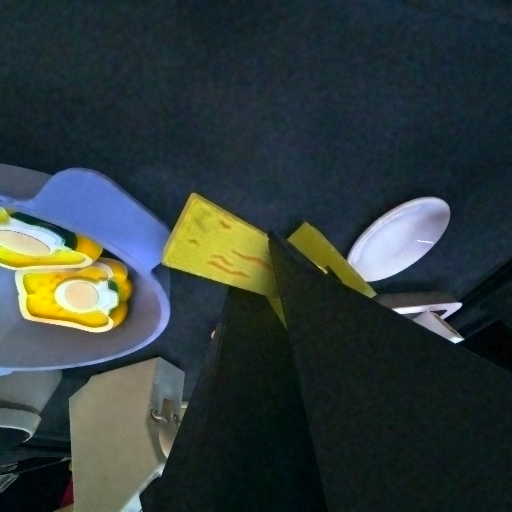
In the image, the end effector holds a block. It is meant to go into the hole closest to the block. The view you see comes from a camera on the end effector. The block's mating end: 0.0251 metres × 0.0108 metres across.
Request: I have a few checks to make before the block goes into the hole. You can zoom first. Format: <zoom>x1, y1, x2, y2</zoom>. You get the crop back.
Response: <zoom>140, 160, 410, 430</zoom>
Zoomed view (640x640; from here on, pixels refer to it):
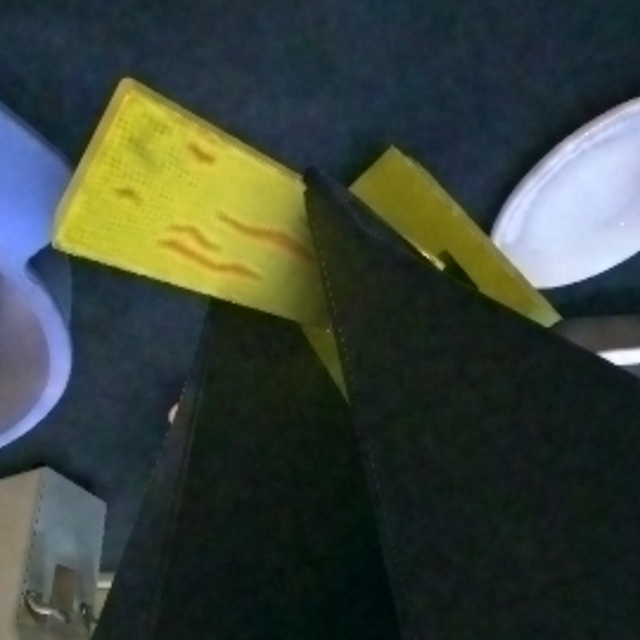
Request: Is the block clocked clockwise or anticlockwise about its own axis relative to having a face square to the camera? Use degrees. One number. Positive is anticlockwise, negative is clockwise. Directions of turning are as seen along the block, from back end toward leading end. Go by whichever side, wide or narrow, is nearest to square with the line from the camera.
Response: -17.3
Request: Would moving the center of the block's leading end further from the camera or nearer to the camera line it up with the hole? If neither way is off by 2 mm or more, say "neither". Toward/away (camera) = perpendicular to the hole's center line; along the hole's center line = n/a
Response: Nearer
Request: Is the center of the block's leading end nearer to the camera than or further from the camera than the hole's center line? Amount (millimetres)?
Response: Further, 2 mm
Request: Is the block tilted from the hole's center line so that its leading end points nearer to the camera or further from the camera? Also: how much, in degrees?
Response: Nearer, 10.1°
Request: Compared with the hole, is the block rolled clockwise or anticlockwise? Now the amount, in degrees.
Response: Anticlockwise, 14.3°
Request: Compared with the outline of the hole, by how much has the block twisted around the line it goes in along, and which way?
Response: Anticlockwise, 14.3°.
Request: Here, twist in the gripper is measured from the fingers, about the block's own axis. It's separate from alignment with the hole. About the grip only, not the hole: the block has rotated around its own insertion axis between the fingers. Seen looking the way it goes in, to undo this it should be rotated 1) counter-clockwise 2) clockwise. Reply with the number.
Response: 2
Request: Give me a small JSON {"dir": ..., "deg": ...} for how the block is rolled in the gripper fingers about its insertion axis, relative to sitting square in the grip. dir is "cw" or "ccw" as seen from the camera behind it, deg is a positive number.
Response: {"dir": "ccw", "deg": 15.0}
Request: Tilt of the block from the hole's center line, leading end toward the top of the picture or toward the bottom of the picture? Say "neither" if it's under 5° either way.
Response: neither
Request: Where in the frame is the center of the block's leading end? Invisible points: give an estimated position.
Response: [399, 294]
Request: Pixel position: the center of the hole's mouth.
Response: [417, 301]
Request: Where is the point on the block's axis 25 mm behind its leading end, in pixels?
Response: [330, 264]
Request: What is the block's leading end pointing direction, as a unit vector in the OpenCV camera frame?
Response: [0.76, 0.35, 0.55]
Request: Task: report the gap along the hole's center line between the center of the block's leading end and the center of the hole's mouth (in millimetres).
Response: 5 mm
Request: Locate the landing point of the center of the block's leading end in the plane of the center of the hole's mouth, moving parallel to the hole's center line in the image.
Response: [409, 297]
